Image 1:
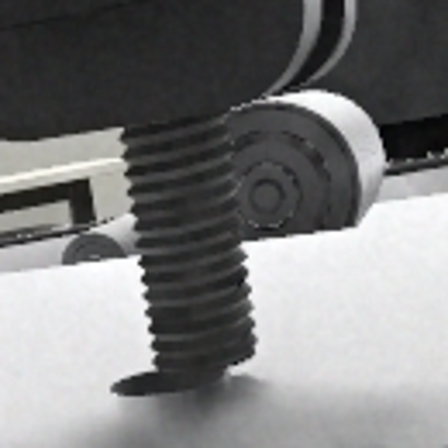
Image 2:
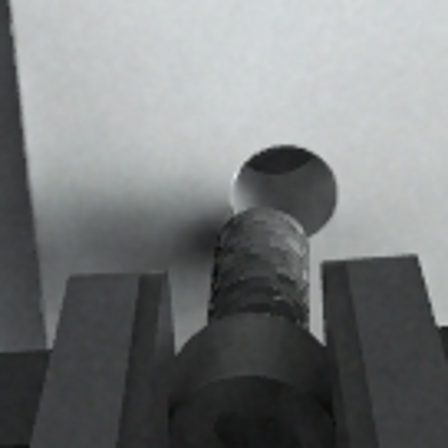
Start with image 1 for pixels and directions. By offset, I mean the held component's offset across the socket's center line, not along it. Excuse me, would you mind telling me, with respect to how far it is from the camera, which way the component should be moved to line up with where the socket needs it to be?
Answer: Farther from the camera

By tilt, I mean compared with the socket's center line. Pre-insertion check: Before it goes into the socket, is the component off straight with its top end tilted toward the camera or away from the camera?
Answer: Its top end is tilted 4.3° toward the camera.

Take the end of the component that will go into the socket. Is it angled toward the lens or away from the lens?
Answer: Away from the lens

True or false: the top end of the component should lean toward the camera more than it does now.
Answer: False

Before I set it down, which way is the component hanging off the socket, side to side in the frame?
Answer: Right
